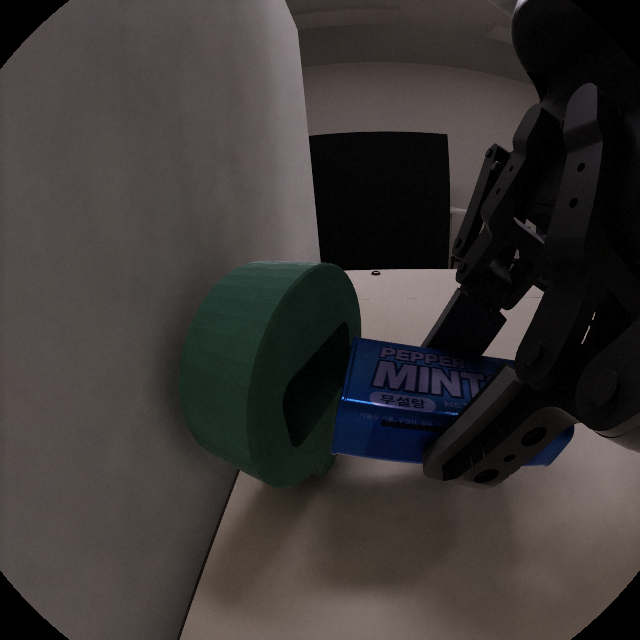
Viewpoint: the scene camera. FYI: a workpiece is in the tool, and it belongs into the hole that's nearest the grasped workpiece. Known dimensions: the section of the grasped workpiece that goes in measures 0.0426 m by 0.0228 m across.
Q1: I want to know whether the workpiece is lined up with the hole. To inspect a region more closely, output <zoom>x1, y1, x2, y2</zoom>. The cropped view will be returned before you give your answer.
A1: <zoom>210, 230, 510, 530</zoom>
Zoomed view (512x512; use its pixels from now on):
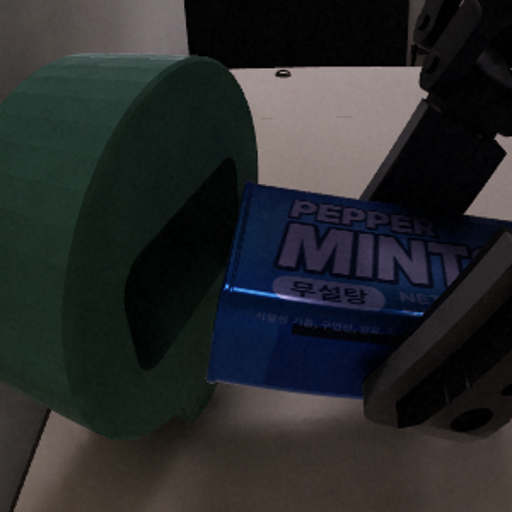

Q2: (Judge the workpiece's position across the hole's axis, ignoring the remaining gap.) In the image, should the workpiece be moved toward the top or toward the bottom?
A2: Top

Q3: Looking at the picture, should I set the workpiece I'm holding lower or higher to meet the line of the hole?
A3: higher

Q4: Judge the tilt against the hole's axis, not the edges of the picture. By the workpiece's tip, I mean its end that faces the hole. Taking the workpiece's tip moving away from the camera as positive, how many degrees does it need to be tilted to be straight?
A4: 16°

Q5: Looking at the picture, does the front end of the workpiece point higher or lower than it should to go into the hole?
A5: lower

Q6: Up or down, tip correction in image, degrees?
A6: Up 3°

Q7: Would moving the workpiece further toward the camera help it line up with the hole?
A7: Yes

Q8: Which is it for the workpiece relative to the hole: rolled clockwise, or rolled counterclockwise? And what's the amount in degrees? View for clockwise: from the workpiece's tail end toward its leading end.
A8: 1 degree clockwise

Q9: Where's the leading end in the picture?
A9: (227, 272)

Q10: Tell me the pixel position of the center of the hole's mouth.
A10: (194, 256)

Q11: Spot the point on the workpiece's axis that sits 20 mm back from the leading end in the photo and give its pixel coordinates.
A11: (329, 288)

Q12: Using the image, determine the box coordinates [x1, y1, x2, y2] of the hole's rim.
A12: [117, 146, 239, 385]

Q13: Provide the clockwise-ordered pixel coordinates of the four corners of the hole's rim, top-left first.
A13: (236, 146), (239, 243), (143, 385), (117, 276)

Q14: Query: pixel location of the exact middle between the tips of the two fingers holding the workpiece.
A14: (406, 302)

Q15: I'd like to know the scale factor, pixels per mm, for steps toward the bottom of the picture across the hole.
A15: 5.1

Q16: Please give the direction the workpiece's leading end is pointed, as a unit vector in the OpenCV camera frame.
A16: [-0.98, -0.15, 0.16]

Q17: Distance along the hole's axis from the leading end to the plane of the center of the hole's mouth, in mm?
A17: 7 mm

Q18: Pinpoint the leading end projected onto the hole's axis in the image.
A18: (226, 264)

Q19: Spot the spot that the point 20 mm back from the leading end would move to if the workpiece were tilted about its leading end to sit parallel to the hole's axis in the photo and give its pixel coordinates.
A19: (329, 294)

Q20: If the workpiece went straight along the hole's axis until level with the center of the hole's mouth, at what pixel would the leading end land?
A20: (196, 264)
